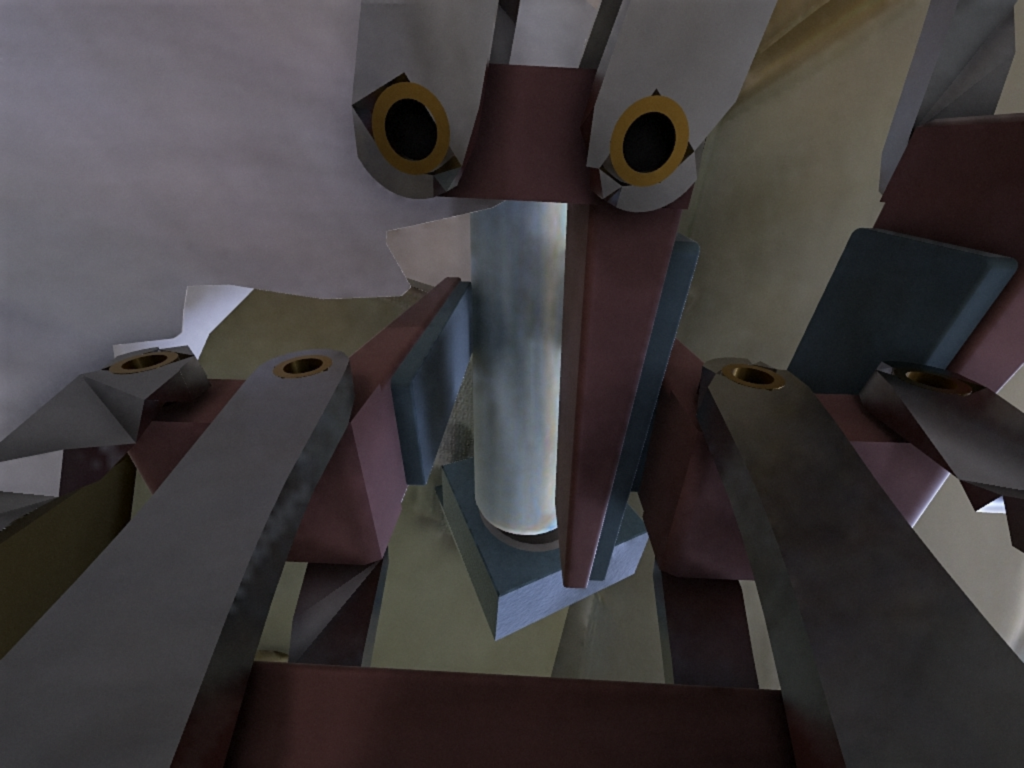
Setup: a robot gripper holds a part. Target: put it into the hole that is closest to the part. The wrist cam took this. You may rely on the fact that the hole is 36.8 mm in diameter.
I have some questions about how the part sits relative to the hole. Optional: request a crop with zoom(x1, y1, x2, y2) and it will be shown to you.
zoom(270, 120, 830, 680)
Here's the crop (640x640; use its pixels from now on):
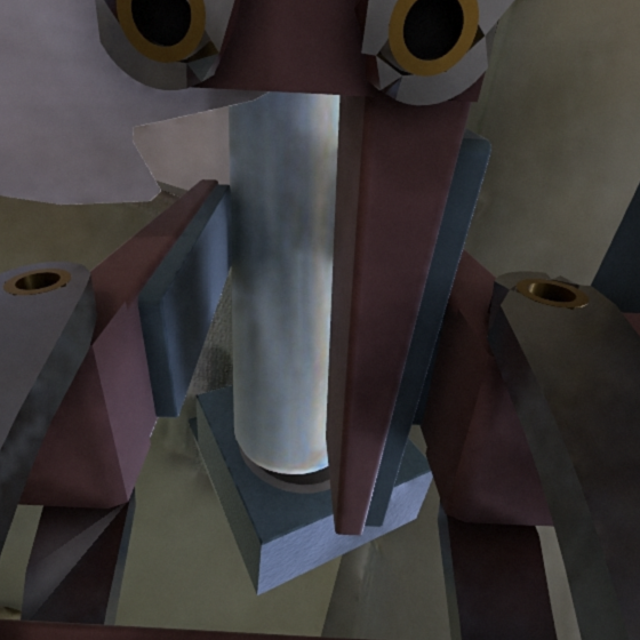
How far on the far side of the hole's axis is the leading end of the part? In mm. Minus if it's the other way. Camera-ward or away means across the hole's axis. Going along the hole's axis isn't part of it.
-10.0
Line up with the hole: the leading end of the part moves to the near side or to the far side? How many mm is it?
Far side, 10.0 mm
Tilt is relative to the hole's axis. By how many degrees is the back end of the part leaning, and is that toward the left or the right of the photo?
5°, toward the left.
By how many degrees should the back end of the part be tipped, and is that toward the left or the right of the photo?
5°, toward the right.
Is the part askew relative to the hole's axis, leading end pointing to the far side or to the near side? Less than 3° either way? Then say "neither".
Near side
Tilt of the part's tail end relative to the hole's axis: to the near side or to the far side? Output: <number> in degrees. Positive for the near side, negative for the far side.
-9
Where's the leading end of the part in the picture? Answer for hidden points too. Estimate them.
(292, 434)
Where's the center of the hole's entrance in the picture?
(299, 437)
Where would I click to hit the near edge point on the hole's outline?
(294, 484)
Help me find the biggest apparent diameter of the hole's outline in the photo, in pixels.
107 px
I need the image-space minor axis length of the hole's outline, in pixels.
84 px
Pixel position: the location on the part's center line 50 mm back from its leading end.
(293, 286)
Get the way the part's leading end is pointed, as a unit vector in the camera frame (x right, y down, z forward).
[0.01, 0.92, 0.39]
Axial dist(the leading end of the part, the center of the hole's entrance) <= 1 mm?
No
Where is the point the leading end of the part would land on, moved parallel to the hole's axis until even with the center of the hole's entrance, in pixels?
(289, 460)
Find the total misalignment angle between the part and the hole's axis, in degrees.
11°
